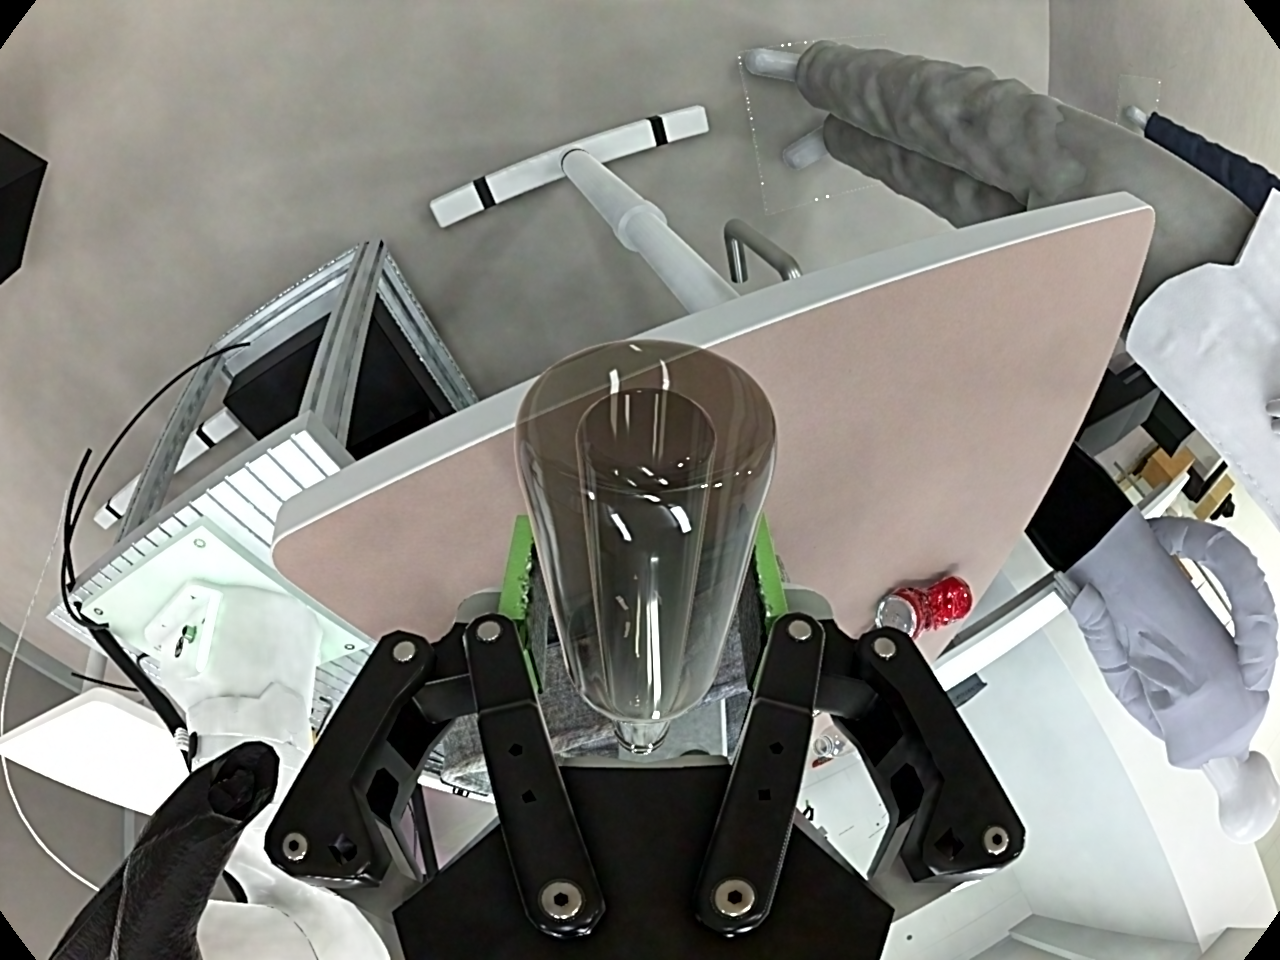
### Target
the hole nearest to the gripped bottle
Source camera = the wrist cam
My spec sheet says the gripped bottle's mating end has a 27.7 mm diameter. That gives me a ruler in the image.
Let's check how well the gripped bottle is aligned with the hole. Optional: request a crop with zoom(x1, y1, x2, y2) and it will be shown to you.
zoom(480, 620, 730, 870)
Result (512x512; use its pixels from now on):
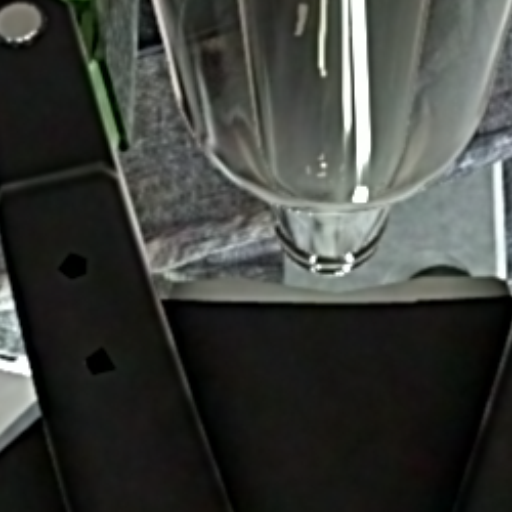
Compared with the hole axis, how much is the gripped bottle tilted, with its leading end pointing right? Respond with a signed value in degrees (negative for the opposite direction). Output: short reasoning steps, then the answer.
Leading end at (329, 227)
50 mm back along its center line: (331, 154)
If it were straight, that would be at (272, 178)
The difference has a component of 56.8 px right
At about 4.92 px/mm, that's 56.8 / 4.92 = 11.5 mm
Its back end leans asin(11.5 / 50) = 13° that way, so its leading end points left
So: -13
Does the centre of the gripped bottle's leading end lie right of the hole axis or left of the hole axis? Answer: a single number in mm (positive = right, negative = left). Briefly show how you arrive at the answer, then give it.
Leading end at (329, 227), hole at (427, 296)
Gap along the axis ≈ 129.7 mm
Pushed straight in, it lands at (415, 297)
Its miss has a component of 12.3 px left
Scale that way ≈ 2.88 px/mm
Offset = 12.3 / 2.88 = 4.3 mm
So: -4.3
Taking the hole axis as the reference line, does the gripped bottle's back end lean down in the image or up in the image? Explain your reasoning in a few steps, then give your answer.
Leading end at (329, 227)
50 mm back along its center line: (331, 154)
If it were straight, that would be at (272, 178)
The difference has a component of 23.2 px up in the image
At about 4.77 px/mm, that's 23.2 / 4.77 = 4.9 mm
Its back end leans asin(4.9 / 50) = 6° that way, so its leading end points down in the image
So: up
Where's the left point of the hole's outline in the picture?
(379, 299)
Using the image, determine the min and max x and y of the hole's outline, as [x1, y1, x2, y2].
[379, 250, 476, 342]
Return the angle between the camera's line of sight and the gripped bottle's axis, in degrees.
17 degrees
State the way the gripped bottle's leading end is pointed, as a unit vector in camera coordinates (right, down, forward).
[0.00, 0.70, 0.72]
